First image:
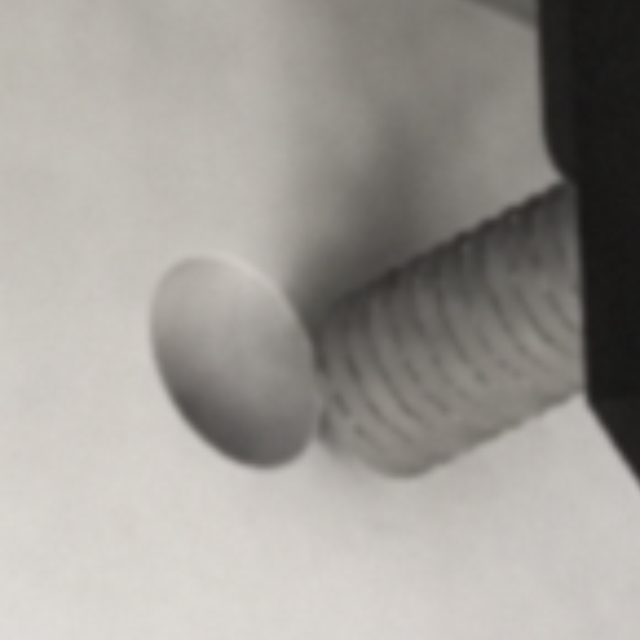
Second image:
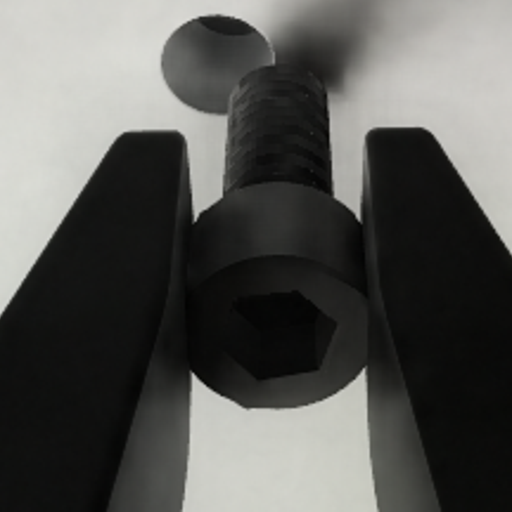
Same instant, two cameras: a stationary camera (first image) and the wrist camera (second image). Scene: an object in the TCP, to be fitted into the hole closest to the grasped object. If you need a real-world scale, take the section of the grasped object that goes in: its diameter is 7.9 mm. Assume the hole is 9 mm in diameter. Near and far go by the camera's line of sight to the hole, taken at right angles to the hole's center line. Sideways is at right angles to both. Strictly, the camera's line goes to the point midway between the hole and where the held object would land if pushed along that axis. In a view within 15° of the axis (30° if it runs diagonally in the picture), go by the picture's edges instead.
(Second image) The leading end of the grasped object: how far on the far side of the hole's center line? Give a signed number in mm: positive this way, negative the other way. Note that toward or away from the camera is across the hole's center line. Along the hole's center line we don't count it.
+1.2
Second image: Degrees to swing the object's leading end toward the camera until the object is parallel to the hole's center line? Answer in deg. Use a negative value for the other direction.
+0.8
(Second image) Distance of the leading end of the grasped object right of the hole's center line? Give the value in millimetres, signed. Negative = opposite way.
+5.2
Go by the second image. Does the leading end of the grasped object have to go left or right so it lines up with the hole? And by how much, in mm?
Left, 5.2 mm
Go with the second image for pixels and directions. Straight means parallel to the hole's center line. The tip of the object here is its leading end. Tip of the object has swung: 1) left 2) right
1
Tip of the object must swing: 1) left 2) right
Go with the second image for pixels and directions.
2
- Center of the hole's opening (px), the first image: [238, 360]
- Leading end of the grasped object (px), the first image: [377, 387]
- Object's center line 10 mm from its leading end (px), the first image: [556, 295]
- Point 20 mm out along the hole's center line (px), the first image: [581, 172]
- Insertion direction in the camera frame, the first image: [-0.66, 0.33, 0.67]
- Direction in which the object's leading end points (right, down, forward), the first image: [-0.70, 0.33, 0.64]
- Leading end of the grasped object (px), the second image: [278, 103]
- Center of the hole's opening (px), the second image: [218, 66]
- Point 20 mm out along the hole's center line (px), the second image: [190, 209]
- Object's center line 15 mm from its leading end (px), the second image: [278, 211]
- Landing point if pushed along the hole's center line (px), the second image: [280, 88]
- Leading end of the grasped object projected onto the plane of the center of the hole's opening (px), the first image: [336, 409]
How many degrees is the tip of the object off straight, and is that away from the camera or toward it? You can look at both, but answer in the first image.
3.0°, toward the camera
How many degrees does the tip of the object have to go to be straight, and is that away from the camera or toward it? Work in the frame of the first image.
3.0°, away from the camera
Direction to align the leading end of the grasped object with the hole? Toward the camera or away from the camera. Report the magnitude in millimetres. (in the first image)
Toward, 3.9 mm
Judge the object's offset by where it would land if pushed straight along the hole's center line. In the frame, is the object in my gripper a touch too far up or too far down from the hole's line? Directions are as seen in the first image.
down
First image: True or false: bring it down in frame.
False
